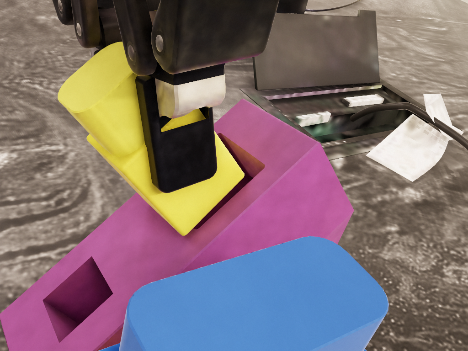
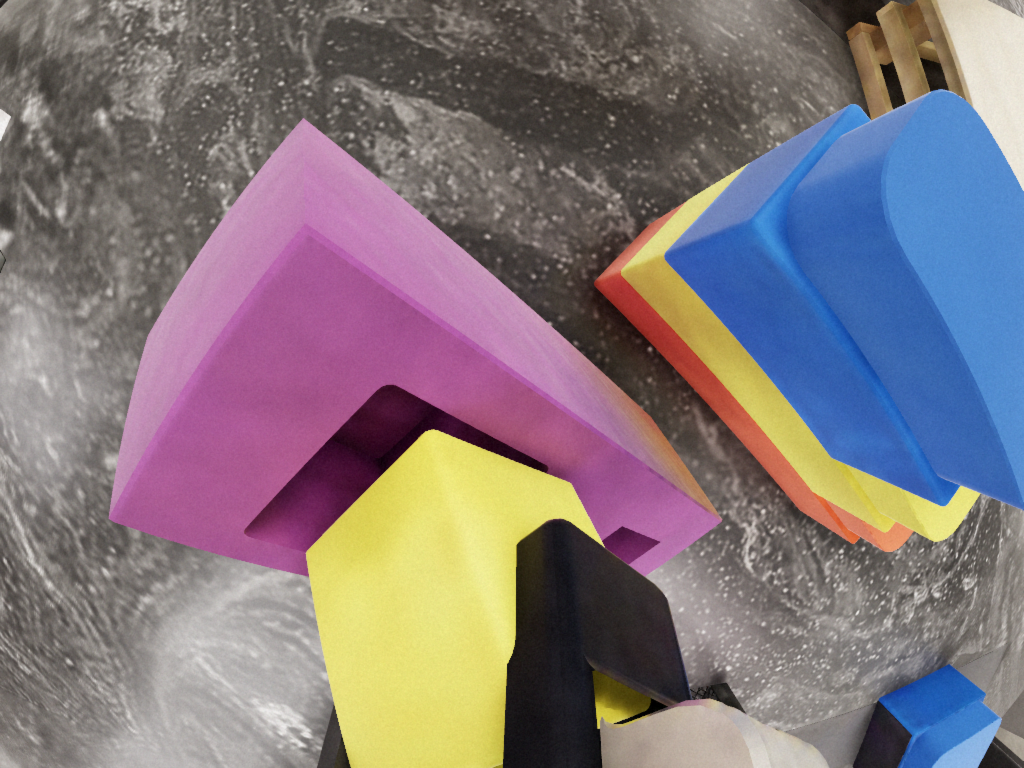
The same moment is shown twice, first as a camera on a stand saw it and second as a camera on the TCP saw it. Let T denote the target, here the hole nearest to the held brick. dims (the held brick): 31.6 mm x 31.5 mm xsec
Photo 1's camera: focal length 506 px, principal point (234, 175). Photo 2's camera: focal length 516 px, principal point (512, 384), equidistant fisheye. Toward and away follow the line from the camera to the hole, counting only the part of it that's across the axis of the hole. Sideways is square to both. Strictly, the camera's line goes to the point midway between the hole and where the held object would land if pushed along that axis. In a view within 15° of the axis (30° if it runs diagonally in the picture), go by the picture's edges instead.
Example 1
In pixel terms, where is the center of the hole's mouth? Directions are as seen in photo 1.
(208, 177)
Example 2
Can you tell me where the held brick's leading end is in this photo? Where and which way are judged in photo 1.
(193, 188)
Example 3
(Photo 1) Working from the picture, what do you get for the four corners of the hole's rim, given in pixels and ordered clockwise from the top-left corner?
(156, 188), (219, 131), (266, 165), (195, 231)
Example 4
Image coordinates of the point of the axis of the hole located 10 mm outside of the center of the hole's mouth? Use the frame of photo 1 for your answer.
(195, 161)
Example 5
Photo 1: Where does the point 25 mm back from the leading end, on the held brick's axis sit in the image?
(157, 145)
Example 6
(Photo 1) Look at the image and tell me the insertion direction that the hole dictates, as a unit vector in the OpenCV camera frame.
[0.44, 0.61, 0.66]
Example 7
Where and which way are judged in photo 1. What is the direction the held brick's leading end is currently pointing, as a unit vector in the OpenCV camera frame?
[0.45, 0.62, 0.65]
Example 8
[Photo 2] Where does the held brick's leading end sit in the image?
(441, 520)
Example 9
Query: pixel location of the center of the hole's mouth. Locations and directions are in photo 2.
(400, 503)
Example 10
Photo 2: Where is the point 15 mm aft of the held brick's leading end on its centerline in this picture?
(471, 607)
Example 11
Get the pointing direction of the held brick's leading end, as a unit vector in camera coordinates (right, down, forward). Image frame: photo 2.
[-0.35, -0.66, 0.66]
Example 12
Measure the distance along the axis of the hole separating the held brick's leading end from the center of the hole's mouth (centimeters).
0.2
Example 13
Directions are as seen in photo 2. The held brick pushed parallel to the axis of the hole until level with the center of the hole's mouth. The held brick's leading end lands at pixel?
(438, 511)
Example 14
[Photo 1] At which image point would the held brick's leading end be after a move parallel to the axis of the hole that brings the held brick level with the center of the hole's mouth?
(195, 191)
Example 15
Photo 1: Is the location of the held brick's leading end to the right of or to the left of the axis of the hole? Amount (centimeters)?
0.7 cm left
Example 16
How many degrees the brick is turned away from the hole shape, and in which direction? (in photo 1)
3.8° counterclockwise
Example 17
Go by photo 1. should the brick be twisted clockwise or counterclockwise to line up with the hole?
clockwise
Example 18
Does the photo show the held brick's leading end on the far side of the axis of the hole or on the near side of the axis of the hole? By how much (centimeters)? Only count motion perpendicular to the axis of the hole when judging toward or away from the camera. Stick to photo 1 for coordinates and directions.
0.2 cm to the near side
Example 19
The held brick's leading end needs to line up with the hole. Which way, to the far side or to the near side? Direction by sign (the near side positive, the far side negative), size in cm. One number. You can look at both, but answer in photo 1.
-0.2
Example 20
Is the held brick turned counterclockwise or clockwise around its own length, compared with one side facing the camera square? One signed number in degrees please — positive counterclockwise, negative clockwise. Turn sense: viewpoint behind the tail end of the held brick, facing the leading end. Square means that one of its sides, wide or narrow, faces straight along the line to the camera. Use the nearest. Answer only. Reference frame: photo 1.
7.9
